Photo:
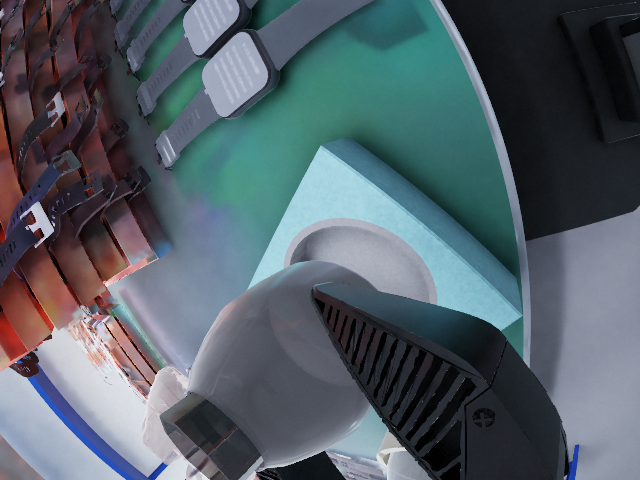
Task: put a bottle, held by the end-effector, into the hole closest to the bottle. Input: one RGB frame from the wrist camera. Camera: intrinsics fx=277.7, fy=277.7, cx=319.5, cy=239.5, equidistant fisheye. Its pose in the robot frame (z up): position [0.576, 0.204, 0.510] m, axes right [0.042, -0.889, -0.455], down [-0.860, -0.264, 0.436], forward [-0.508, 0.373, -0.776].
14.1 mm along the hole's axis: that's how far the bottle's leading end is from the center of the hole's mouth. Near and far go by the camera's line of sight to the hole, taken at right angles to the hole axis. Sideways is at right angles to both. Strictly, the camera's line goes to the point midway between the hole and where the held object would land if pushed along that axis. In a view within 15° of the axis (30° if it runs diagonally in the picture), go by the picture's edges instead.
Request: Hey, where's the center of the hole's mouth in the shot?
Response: (353, 295)
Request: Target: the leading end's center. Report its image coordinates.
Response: (328, 329)
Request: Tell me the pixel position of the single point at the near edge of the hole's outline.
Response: (388, 239)
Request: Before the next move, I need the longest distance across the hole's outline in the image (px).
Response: 149 px
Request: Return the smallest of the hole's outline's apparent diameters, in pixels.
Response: 111 px
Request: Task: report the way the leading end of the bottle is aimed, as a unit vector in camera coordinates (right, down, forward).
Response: [0.48, -0.23, 0.85]
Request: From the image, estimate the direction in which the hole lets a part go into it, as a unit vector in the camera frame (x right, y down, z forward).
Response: [0.46, -0.44, 0.78]
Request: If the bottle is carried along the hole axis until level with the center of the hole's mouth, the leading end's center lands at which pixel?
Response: (341, 310)
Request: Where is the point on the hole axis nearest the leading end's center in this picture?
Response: (341, 315)
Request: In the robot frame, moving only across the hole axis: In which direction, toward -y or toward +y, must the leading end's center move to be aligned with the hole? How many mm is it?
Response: -y, 5 mm
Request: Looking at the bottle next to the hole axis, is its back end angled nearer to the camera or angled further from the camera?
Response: nearer
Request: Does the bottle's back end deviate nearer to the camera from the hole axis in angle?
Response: yes
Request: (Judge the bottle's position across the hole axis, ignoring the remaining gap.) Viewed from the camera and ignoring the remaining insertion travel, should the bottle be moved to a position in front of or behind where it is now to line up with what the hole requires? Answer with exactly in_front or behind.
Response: in_front
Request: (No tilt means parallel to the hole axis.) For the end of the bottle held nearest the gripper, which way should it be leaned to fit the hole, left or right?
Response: right
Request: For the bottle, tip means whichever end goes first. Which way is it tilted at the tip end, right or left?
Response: right
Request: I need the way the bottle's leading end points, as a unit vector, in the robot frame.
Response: [-0.21, -0.04, -0.98]
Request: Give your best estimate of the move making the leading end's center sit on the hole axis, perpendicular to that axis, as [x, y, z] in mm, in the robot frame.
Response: [11.9, -5.3, 0.0]
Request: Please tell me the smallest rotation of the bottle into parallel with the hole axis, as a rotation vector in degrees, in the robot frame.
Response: [3, -12, 0]
